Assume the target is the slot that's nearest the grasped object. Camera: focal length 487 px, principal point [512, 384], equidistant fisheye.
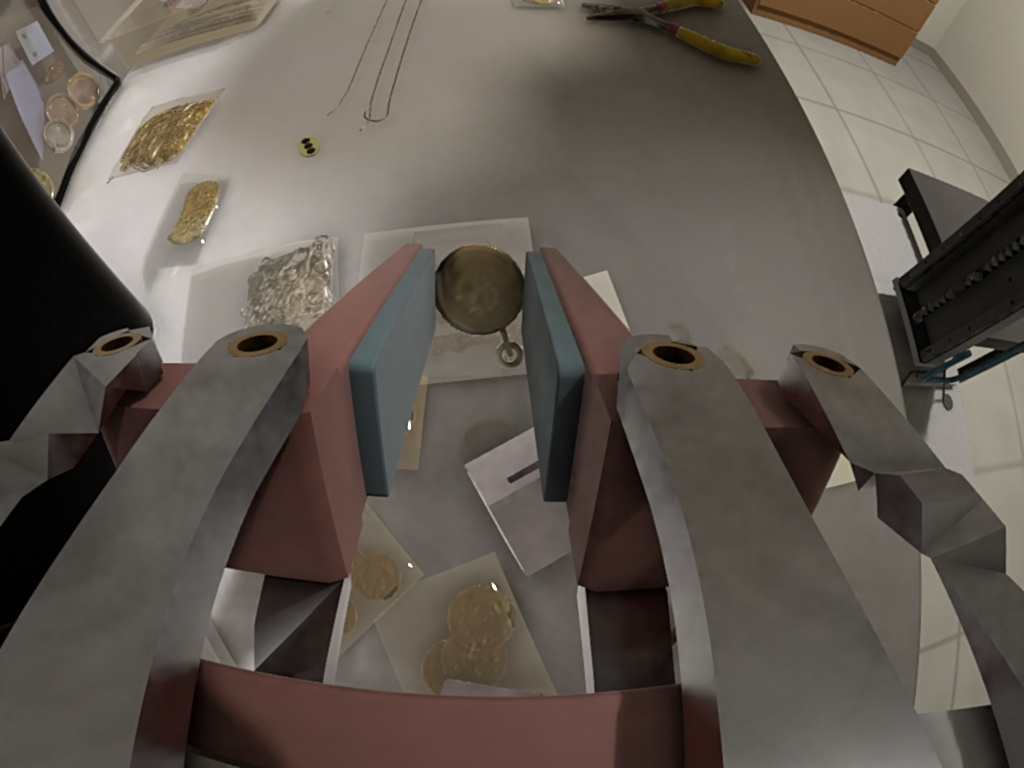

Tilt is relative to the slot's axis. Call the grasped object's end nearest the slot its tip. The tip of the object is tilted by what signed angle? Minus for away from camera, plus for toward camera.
-9°
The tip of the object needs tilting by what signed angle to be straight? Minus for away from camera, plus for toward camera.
+9°
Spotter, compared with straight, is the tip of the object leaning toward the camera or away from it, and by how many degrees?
Away from the camera, 9°
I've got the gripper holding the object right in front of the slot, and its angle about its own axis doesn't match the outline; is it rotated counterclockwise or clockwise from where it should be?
It's rotated 20° clockwise from where it should be.
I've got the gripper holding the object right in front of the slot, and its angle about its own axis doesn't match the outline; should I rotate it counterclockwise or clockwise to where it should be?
Rotate it 20° counterclockwise.
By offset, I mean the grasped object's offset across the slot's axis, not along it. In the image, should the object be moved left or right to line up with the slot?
Left
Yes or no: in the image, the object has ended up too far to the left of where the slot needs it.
No
